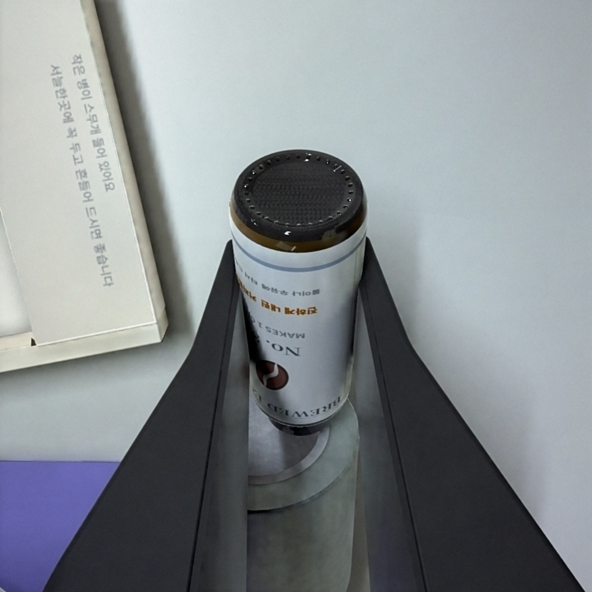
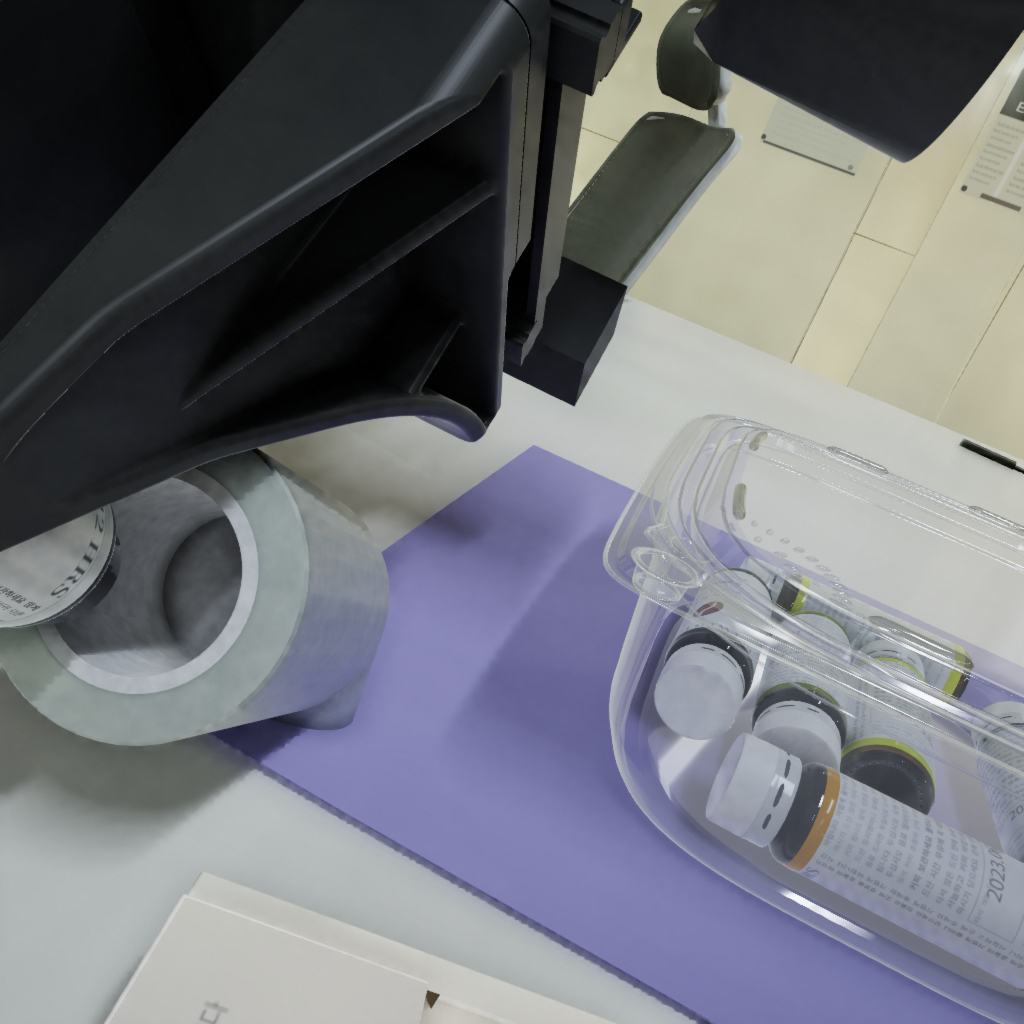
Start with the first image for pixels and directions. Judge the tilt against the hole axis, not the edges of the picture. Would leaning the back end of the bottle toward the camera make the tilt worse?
Yes
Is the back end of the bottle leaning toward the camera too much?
Yes
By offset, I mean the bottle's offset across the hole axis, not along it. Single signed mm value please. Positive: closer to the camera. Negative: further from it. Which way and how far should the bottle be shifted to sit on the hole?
3
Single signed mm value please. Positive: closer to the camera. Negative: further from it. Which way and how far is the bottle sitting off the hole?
-3
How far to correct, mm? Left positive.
10 mm
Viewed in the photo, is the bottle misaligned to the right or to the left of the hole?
Right
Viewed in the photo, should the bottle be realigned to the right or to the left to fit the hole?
Left
